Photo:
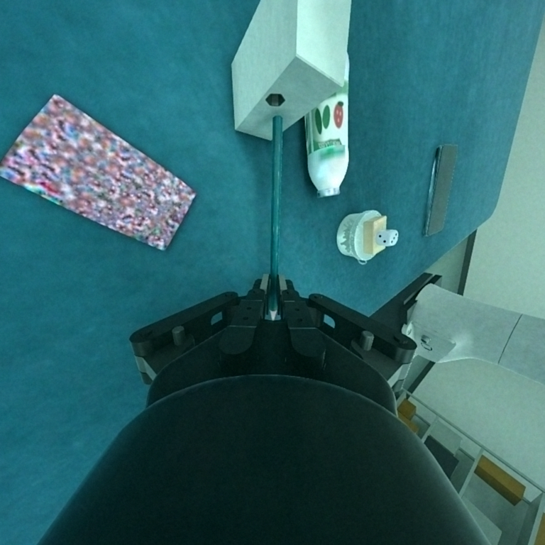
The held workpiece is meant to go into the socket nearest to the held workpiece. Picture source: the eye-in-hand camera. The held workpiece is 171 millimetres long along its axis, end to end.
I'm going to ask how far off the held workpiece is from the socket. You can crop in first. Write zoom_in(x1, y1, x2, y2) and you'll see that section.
zoom_in(230, 70, 330, 170)
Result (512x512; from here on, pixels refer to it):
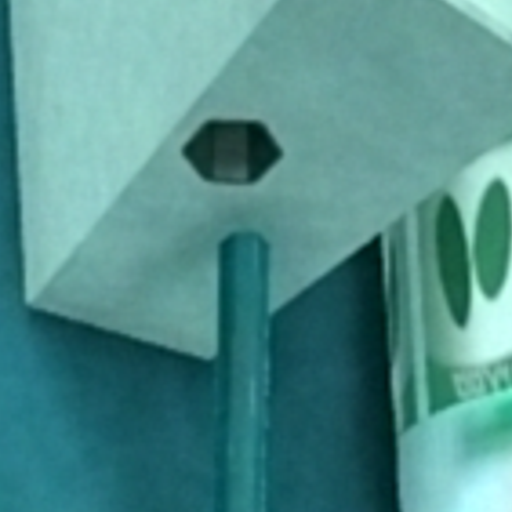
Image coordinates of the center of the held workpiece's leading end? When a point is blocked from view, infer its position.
(244, 241)
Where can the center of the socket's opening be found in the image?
(232, 153)
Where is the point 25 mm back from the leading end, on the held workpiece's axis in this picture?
(240, 449)
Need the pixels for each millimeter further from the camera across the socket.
5.6
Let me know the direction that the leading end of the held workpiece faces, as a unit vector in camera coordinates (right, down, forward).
[0.02, -0.95, -0.31]
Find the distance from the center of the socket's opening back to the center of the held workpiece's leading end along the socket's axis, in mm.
3.4 mm
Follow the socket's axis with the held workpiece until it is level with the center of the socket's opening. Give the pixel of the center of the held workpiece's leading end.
(244, 212)
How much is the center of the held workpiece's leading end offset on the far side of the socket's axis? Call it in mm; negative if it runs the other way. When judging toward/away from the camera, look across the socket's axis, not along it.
11.6
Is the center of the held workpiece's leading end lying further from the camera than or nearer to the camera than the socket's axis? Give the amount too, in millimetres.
further, 11.6 mm
